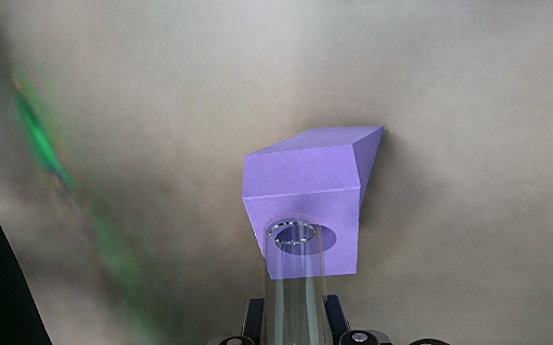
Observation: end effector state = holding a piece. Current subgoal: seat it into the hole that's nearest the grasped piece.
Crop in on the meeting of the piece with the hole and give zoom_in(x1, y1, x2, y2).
zoom_in(110, 55, 400, 345)
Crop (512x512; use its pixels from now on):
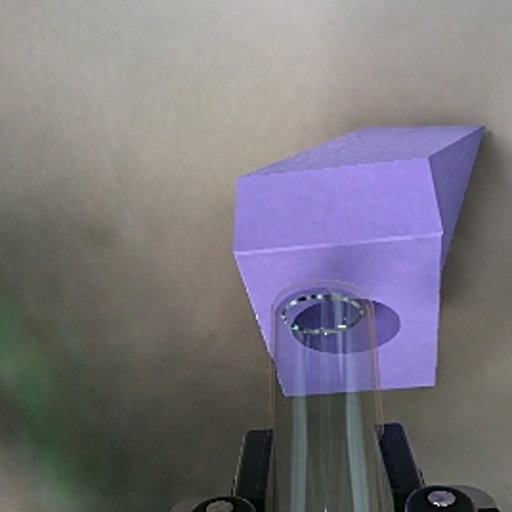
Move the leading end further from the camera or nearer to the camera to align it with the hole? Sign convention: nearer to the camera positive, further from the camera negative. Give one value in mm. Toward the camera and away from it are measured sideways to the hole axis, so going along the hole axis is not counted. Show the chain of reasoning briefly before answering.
Leading end at [322, 301], hole at [345, 327]
Gap along the axis ≈ 1.2 mm
Pushed straight in, it lands at [321, 297]
Its miss has a component of 31.8 px nearer to the camera
Scale that way ≈ 1.91 px/mm
Offset = 31.8 / 1.91 = 16.6 mm
Answer: -16.6
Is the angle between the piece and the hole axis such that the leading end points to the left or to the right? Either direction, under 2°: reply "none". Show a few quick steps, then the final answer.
Leading end at [322, 301]
30 mm back along its center line: [325, 414]
If it were straight, that would be at [327, 410]
The difference has a component of 2.3 px to the left
At about 4.27 px/mm, that's 2.3 / 4.27 = 0.5 mm
Its tail end leans asin(0.5 / 30) = 1° that way, so its leading end points to the right
Answer: none
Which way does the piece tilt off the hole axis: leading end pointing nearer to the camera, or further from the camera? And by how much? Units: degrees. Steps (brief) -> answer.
Leading end at [322, 301]
30 mm back along its center line: [325, 414]
If it were straight, that would be at [327, 410]
The difference has a component of 4.1 px further from the camera
At about 1.74 px/mm, that's 4.1 / 1.74 = 2.4 mm
Its tail end leans asin(2.4 / 30) = 5° that way, so its leading end points nearer to the camera
Answer: Nearer, 5°
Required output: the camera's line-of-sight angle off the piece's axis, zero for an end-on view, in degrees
62°
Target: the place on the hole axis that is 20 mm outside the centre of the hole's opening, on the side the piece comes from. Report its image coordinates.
[350, 394]
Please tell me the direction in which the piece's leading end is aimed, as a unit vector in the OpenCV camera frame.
[0.00, -0.81, 0.58]
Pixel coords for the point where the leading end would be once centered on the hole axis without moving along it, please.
[346, 331]
